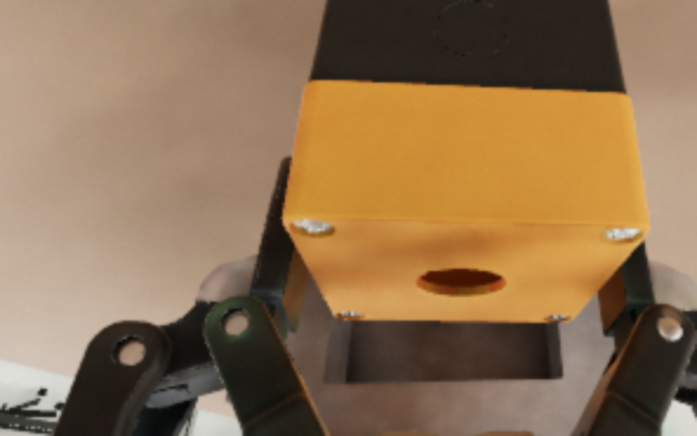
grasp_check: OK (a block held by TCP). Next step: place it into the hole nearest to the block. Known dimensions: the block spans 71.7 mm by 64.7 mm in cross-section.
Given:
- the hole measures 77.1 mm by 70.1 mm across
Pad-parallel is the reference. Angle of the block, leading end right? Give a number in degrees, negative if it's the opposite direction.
0

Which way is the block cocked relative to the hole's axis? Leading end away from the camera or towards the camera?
Away

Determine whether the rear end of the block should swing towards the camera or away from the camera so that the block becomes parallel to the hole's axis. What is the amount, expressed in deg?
7° away

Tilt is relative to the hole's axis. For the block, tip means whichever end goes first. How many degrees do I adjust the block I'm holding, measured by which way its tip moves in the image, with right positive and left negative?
4°

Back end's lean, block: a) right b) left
a

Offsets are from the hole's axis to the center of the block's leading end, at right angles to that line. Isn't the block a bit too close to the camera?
No

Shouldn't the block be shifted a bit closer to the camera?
Yes
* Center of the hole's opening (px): (445, 278)
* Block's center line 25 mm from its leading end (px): (460, 189)
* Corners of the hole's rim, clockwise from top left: (347, 195), (545, 192), (564, 378), (321, 383)
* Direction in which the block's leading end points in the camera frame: [-0.08, 0.49, 0.87]
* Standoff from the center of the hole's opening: 23.7 mm
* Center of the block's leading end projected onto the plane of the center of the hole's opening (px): (458, 256)
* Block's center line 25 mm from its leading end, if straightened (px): (454, 181)
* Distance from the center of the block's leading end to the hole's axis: 9.8 mm
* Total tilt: 8°
